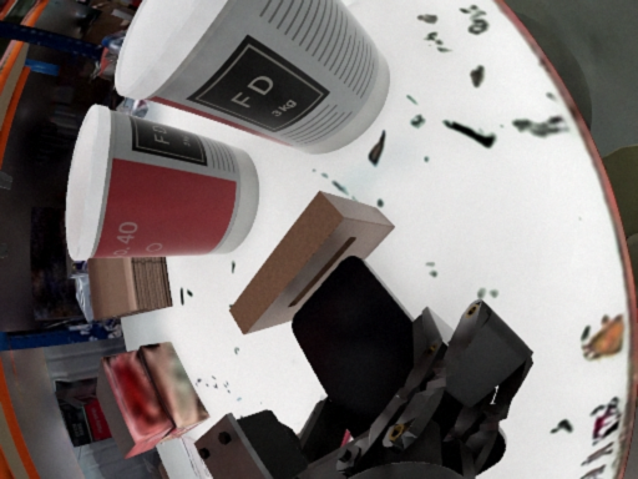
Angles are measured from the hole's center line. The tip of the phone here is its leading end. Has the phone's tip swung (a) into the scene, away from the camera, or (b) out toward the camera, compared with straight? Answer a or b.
a
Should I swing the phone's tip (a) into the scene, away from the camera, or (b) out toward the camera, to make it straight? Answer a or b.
b
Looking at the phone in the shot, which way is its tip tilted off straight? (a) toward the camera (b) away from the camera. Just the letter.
b
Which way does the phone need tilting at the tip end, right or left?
Left
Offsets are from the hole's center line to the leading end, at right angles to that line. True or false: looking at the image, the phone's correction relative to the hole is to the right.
True
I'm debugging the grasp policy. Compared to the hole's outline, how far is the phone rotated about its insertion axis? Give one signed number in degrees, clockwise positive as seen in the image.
5°
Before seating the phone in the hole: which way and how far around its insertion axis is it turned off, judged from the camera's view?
clockwise 5°
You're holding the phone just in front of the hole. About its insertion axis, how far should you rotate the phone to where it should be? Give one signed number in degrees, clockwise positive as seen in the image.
-5°
